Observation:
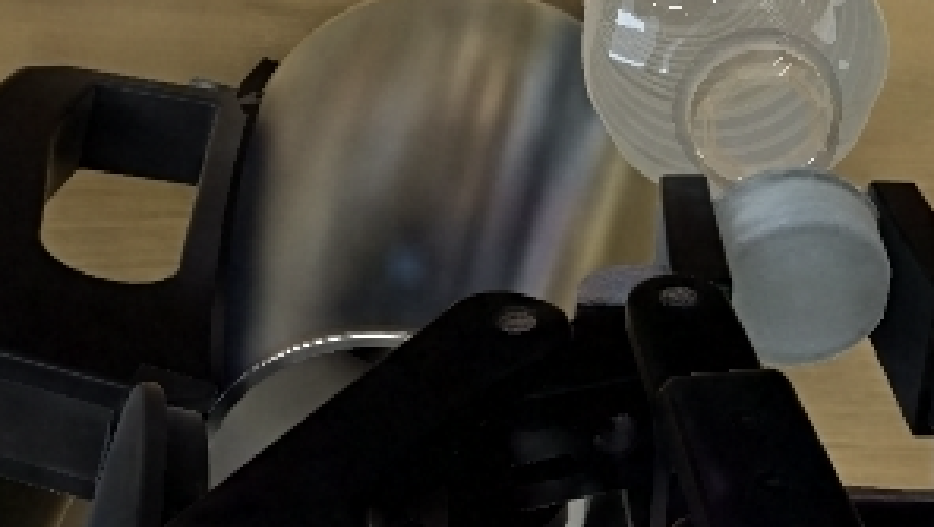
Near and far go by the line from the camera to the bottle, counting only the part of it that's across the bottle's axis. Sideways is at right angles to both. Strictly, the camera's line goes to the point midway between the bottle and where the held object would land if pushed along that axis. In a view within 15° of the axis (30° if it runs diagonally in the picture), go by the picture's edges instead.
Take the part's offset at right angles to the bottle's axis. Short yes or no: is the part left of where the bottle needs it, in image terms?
Yes
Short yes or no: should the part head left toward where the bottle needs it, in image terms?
No
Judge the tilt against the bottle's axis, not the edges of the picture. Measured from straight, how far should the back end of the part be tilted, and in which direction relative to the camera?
8°, toward the camera
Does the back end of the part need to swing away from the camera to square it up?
No
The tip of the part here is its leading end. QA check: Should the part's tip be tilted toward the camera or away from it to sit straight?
The tip should be tilted 8° away from the camera.
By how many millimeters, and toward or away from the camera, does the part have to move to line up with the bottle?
7 mm toward the camera.
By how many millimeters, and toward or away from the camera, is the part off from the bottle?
7 mm away from the camera.
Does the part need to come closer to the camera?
Yes.
